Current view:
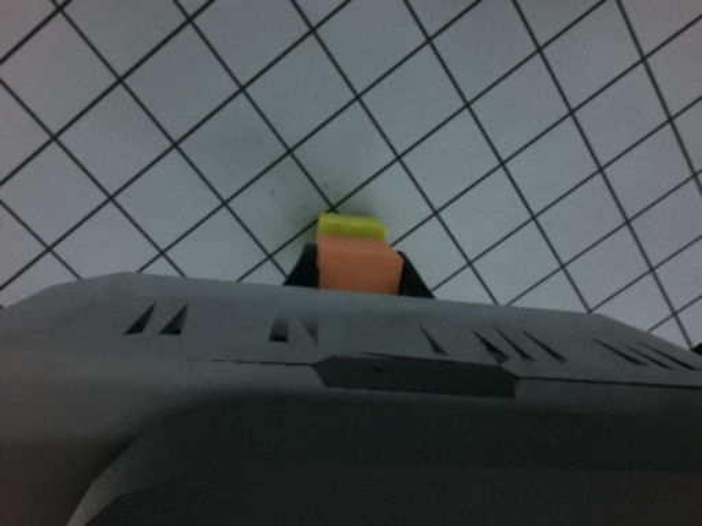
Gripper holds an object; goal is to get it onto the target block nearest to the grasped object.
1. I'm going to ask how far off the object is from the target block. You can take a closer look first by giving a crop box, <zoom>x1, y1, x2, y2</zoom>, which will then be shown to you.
<zoom>240, 170, 420, 350</zoom>
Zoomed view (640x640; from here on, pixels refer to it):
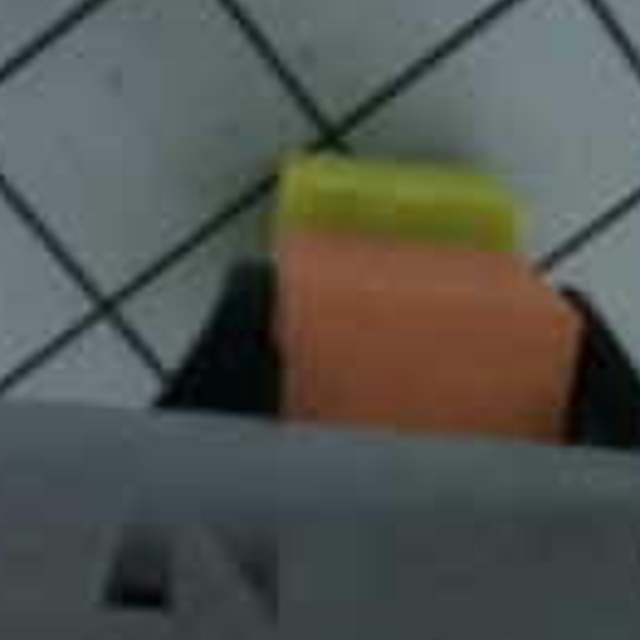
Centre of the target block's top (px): [390, 314]
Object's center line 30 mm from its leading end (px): [412, 429]
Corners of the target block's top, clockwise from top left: [278, 182], [525, 205], [494, 438], [258, 420]
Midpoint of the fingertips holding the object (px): [404, 331]
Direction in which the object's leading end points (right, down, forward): [-0.11, -0.27, 0.96]
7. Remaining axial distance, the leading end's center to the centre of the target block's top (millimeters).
Hard to tell from this far: roughly 0 to 6 mm. A closer look would settle it.
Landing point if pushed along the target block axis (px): [385, 350]
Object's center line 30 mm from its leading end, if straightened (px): [405, 428]
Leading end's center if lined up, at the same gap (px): [391, 320]
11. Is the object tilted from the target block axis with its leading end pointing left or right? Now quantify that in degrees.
Left, 1°
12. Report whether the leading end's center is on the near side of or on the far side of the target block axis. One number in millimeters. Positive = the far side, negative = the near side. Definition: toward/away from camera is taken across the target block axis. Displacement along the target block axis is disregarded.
5
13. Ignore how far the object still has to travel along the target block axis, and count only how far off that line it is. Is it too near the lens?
No
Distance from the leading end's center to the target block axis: 5 mm
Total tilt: 2°
